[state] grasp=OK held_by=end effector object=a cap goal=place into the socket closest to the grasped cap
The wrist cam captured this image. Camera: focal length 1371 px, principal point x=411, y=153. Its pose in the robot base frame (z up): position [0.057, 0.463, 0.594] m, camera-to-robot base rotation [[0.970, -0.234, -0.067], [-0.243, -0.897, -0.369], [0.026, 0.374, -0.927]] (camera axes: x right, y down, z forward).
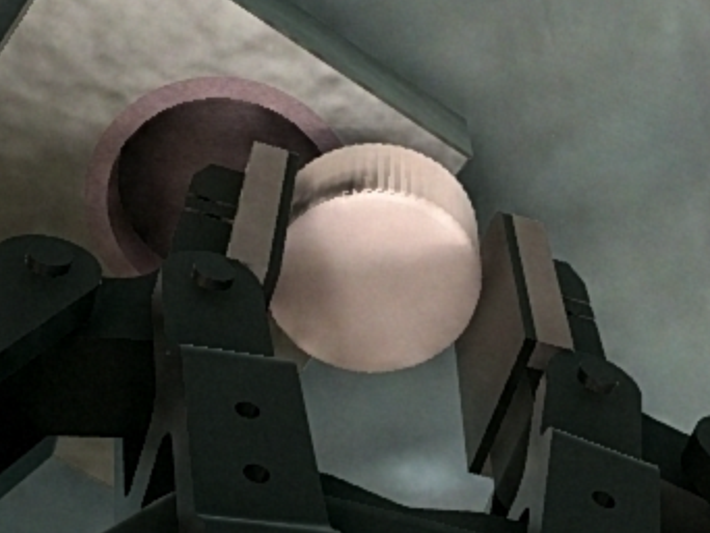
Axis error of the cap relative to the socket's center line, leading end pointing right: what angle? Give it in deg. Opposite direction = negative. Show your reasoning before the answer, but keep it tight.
Leading end at x=374, y=230
10 mm back along its center line: x=373, y=265
If it were straight, that would be at x=374, y=259
The difference has a component of 0.3 px left
At about 6.73 px/mm, that's 0.3 / 6.73 = 0.0 mm
Its rear end leans asin(0.0 / 10) = 0° that way
Answer: 0
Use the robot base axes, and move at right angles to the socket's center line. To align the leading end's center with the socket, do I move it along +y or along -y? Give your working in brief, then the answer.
Move right ≈ -23.9 mm, along [0.93, -0.38, 0.00]
Move to the far side ≈ 1.2 mm, along [-0.38, -0.93, 0.00]
y: -23.9 × -0.38 + 1.2 × -0.93 = 8.0 mm
Answer: +y
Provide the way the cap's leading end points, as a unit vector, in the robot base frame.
[0.04, 0.08, -1.00]
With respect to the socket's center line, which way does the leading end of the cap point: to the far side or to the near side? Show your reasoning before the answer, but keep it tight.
If it were straight, the cap would be seen about 25° from end-on
It's seen about 30° from end-on
Its rear end leans 30 - 25 = 5° to the far side, so its leading end points to the near side
Answer: Near side
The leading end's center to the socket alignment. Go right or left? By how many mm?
Left, 23.9 mm
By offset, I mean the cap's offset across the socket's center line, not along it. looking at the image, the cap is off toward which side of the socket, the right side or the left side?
the right side
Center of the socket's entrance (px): x=222, y=206
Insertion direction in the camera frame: [-0.03, -0.37, 0.93]
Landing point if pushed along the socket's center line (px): x=374, y=217
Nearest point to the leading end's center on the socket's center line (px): x=219, y=219
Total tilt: 5°
